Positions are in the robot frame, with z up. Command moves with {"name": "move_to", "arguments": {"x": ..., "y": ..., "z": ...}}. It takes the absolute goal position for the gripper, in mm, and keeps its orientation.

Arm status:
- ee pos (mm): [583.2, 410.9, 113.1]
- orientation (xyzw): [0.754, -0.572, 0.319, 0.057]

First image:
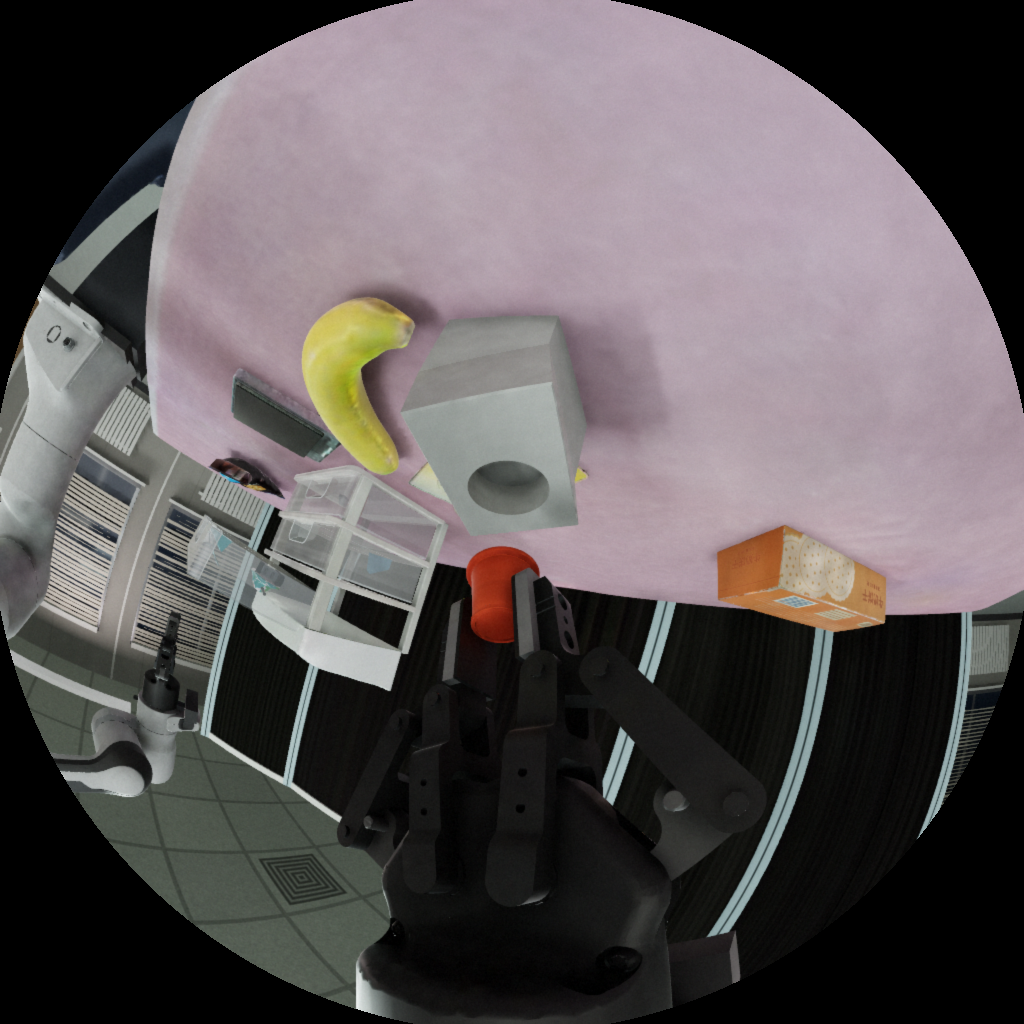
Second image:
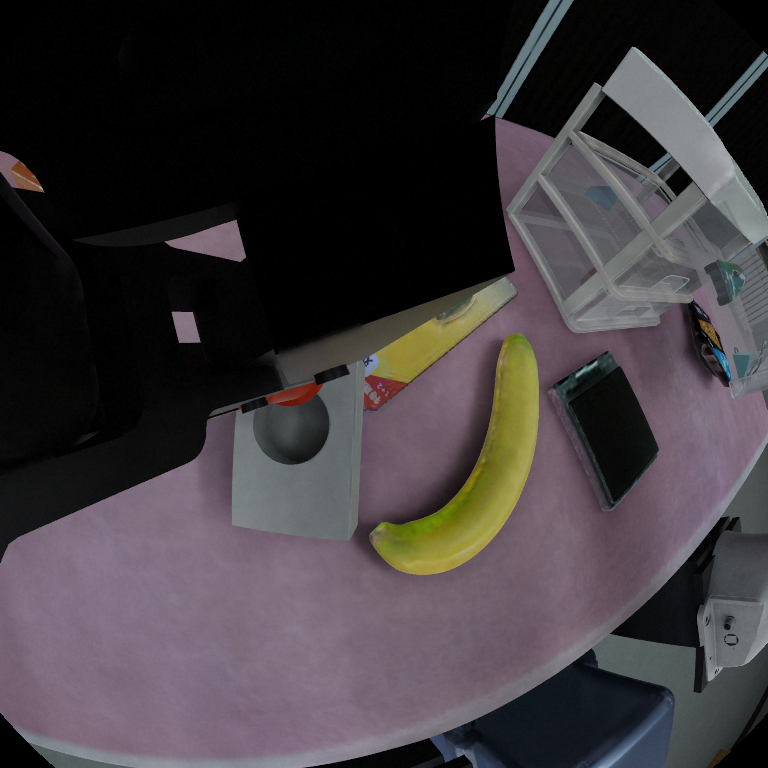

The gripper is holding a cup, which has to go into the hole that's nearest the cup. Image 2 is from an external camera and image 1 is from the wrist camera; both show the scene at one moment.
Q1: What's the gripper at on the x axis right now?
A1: 583.2 mm
